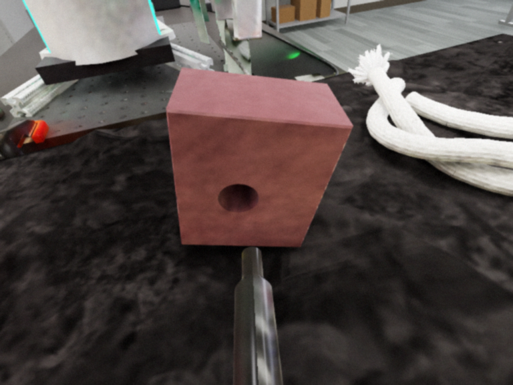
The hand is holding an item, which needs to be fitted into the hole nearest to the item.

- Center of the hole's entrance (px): (238, 199)
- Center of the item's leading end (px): (251, 253)
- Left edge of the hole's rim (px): (217, 199)
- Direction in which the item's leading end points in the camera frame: [-0.05, -0.56, 0.83]
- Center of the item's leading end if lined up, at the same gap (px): (239, 257)

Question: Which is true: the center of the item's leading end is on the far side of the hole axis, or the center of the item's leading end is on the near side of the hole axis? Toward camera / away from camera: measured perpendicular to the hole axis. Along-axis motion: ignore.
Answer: Near side

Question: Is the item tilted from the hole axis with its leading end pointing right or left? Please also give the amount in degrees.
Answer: 1° right

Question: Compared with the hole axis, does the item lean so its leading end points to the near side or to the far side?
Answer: Far side

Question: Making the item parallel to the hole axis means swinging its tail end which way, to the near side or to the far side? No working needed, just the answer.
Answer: Far side
